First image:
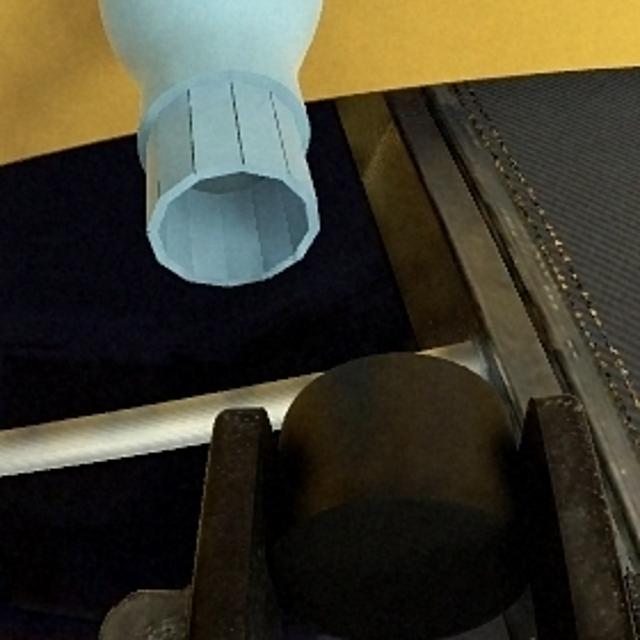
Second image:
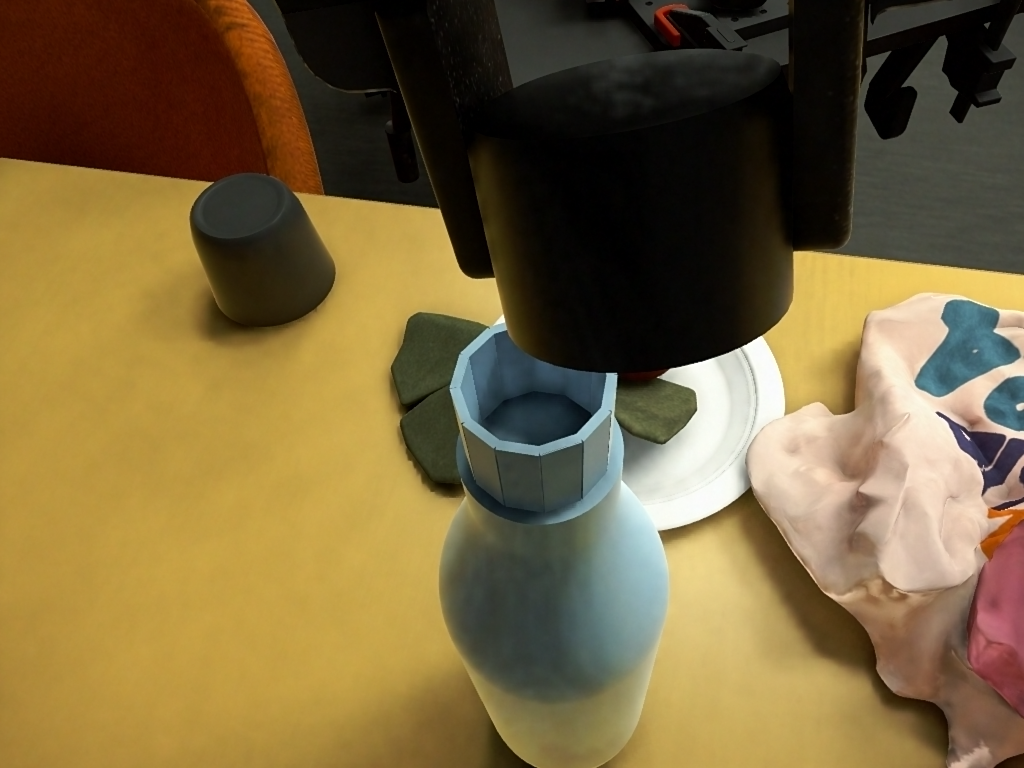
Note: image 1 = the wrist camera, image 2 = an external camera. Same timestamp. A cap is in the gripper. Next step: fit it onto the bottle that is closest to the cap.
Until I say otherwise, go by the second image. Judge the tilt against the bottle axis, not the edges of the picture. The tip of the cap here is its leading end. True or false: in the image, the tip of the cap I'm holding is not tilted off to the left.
True
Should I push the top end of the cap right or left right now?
Right
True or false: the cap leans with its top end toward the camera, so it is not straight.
False
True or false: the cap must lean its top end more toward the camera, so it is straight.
True
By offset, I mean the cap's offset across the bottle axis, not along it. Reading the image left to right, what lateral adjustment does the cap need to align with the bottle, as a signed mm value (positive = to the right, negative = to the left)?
-17.3 mm
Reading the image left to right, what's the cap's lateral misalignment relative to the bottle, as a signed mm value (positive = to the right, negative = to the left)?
+17.3 mm
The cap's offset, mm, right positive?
17.3 mm
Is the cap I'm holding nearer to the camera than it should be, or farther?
It's nearer than it should be.
